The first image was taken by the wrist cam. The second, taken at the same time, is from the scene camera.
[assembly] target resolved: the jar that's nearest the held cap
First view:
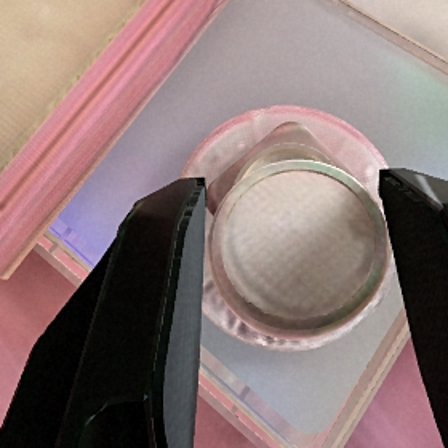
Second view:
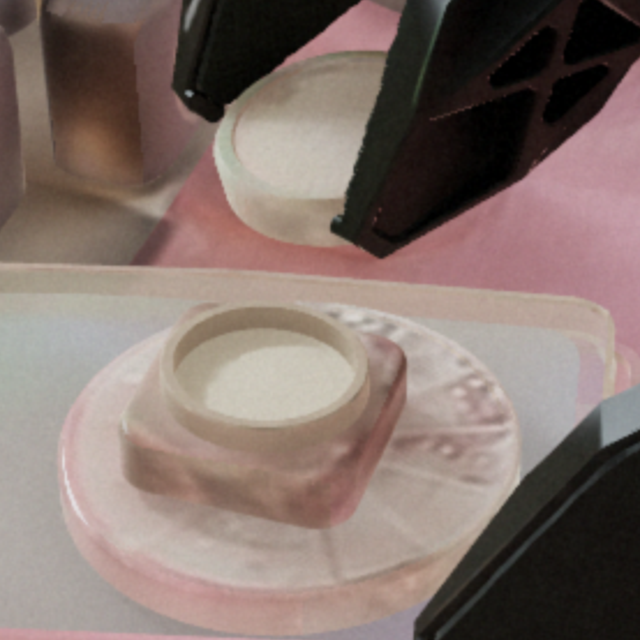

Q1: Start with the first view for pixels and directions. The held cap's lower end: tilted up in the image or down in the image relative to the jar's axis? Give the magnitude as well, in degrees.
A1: Down, 11°
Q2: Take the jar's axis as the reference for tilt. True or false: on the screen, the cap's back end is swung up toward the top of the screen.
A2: True
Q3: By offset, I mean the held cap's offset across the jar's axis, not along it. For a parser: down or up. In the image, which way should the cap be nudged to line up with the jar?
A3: up
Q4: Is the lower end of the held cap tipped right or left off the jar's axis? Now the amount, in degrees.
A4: Left, 2°
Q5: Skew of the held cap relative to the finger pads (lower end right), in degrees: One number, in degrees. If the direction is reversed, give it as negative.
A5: 0
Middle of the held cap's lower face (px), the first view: (297, 250)
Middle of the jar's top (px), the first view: (287, 195)
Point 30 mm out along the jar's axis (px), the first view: (287, 167)
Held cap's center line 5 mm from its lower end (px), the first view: (299, 242)
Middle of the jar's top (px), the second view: (263, 361)
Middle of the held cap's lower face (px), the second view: (349, 165)
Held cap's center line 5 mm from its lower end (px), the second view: (341, 132)
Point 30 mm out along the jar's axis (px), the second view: (254, 158)
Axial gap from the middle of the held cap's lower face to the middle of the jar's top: 23.4 mm
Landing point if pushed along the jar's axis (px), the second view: (352, 320)
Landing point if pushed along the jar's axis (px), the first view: (295, 258)
